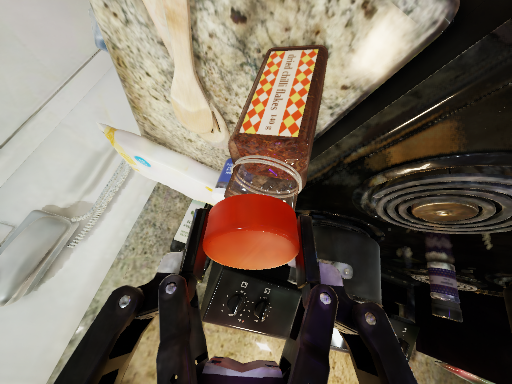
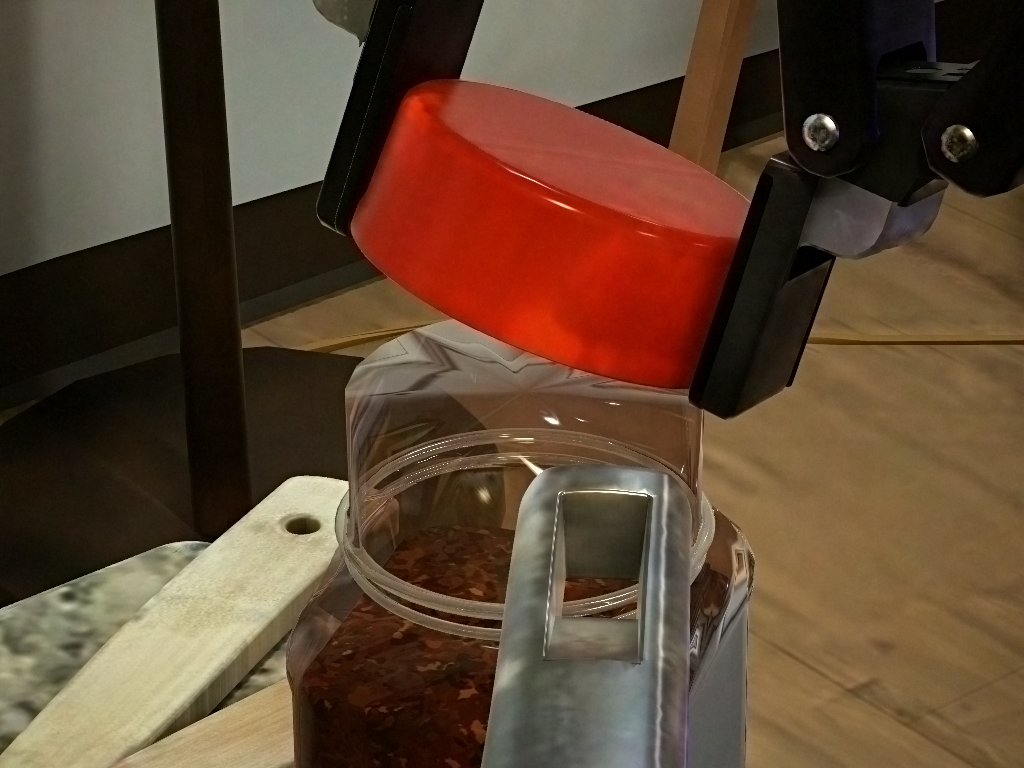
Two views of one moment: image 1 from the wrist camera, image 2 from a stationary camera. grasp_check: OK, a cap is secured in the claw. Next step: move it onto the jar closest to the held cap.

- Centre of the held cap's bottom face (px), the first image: (252, 221)
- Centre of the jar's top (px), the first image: (257, 207)
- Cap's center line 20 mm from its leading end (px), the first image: (251, 250)
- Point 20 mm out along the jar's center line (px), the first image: (249, 234)
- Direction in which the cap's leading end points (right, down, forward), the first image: [0.03, -0.74, 0.68]
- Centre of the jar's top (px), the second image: (525, 389)
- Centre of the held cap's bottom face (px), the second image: (537, 300)
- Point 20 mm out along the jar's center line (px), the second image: (524, 262)
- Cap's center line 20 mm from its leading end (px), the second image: (589, 171)
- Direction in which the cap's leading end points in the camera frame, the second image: [-0.36, 0.89, 0.28]
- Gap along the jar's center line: 12 mm
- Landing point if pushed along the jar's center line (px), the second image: (537, 375)
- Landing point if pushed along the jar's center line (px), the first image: (257, 204)
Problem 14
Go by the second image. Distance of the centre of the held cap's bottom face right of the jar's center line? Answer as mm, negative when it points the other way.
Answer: 2
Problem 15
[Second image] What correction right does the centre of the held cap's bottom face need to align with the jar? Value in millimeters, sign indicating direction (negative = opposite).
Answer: -2
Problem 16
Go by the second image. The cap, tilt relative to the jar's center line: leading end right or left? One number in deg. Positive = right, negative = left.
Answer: -21
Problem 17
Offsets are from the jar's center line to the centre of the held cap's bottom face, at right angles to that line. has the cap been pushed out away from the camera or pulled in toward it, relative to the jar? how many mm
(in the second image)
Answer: pushed out away from the camera, 4 mm
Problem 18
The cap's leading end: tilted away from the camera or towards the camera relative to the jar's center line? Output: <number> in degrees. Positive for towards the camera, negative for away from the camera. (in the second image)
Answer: 10
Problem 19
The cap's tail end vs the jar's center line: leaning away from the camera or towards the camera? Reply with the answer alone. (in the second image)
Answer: Away
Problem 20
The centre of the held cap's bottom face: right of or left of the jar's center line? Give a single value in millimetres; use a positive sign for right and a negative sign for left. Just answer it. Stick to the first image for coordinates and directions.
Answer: -1
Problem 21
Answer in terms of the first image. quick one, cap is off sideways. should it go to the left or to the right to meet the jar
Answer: to the right
